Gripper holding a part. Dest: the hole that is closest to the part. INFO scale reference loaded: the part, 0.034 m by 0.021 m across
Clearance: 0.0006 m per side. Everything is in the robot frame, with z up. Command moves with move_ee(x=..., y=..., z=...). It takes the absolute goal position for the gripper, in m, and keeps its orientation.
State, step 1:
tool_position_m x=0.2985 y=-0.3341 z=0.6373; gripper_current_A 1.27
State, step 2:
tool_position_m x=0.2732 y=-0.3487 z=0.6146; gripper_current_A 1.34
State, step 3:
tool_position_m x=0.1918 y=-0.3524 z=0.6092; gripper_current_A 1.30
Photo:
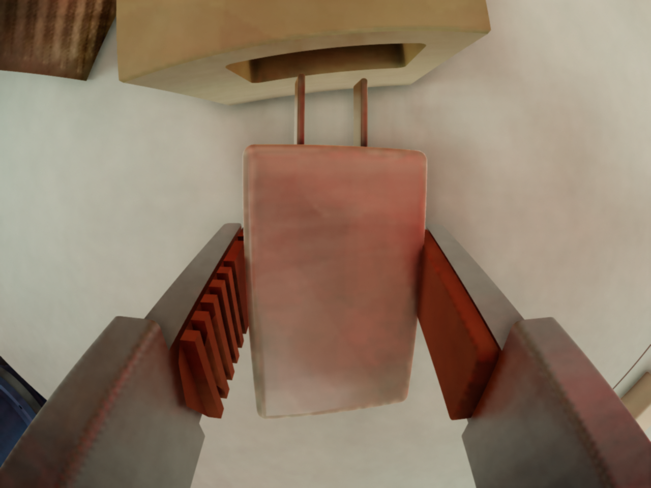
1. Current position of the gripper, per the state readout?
x=0.1918 y=-0.3524 z=0.6092
